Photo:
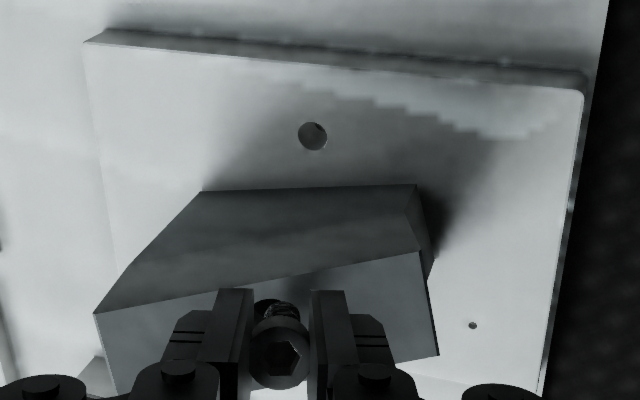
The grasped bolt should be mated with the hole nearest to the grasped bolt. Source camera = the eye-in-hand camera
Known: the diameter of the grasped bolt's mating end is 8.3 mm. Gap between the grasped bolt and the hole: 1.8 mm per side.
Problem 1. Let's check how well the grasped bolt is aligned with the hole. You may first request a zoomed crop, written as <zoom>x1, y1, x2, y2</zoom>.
<zoom>220, 240, 380, 400</zoom>
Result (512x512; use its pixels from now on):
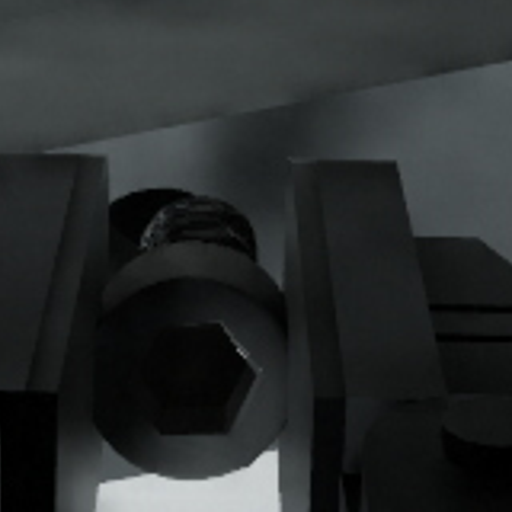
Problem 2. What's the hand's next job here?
Swing the grasped bolt's back end 6° to the far side, pivoting on its leading end. Move the grasped bolt 2.5 mm left and 2.8 mm to the far side. Then slide it straight in.
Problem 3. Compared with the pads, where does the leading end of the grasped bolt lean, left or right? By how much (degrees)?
0°
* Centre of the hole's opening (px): (161, 265)
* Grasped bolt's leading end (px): (199, 251)
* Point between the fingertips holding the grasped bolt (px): (191, 346)
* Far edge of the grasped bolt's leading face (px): (192, 307)
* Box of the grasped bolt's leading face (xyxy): [140, 194, 257, 307]
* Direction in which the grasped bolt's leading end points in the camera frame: [-0.03, -0.12, 0.99]
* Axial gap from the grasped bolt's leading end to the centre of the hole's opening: 3.4 mm
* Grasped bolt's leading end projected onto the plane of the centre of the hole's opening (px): (201, 233)
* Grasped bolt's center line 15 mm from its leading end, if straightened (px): (189, 337)
